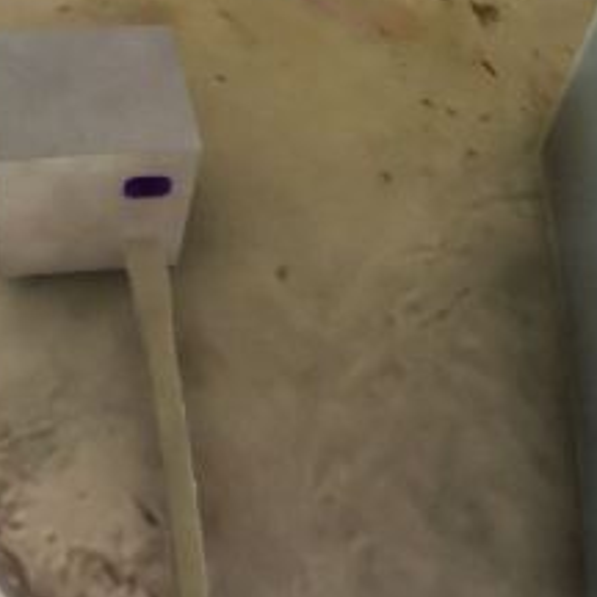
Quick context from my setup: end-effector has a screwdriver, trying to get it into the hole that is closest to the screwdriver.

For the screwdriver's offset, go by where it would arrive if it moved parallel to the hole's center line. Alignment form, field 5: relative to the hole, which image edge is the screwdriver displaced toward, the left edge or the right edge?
Left edge

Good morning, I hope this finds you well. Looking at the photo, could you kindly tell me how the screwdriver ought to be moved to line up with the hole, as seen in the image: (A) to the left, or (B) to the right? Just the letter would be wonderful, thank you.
B

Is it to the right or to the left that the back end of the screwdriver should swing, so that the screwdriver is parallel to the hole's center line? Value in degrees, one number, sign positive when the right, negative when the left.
0.2
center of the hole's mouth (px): (147, 187)
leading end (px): (142, 238)
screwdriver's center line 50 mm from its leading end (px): (174, 449)
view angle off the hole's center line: 54.7°

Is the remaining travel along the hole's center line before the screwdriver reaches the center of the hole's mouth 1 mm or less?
no
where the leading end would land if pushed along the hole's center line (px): (133, 189)
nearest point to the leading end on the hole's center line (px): (157, 235)
